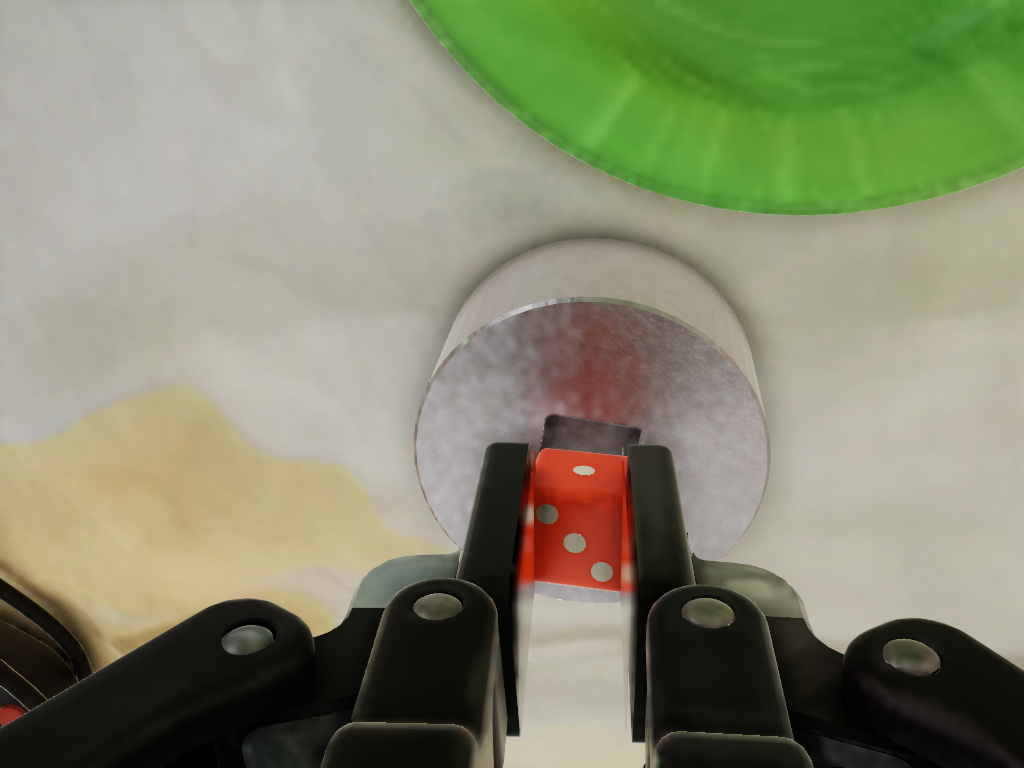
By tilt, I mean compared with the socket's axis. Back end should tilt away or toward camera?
away
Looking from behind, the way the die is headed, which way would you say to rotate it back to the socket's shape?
Clockwise.
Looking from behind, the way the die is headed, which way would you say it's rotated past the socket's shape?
Counterclockwise.
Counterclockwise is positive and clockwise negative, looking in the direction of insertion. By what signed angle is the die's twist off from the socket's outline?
+7°
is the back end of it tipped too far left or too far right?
left
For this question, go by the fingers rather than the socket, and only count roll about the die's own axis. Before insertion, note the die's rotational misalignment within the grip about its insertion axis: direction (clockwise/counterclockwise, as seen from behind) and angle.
Clockwise, 2°
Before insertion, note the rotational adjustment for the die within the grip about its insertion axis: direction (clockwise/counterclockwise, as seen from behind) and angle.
Counterclockwise, 2°
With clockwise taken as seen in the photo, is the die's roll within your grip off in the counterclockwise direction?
No
